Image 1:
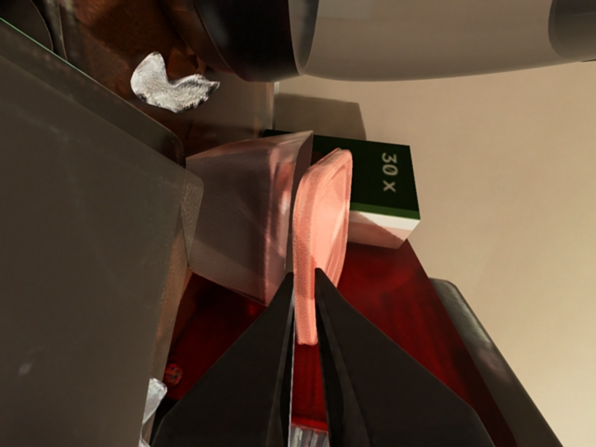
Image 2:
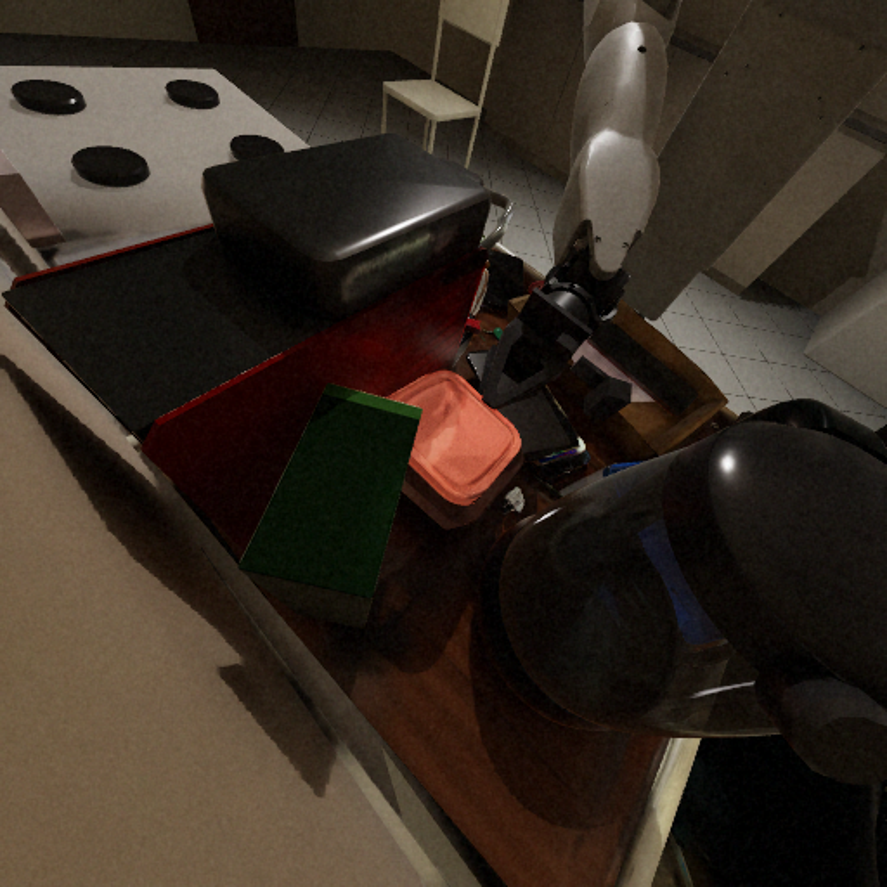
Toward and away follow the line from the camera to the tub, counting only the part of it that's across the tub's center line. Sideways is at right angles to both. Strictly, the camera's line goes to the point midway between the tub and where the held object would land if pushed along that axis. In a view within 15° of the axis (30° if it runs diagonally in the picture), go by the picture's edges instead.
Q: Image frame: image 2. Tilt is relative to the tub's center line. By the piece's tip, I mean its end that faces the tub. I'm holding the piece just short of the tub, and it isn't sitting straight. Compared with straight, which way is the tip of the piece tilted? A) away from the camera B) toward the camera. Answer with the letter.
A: B

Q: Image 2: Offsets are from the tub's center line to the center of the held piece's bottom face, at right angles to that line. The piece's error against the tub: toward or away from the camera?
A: Away

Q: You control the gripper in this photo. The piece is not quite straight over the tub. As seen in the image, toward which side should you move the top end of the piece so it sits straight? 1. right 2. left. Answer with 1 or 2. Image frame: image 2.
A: 2

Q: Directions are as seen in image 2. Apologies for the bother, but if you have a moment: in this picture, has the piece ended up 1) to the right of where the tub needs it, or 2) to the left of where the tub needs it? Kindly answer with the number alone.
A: 2

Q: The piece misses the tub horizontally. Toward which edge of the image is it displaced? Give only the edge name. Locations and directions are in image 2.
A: left
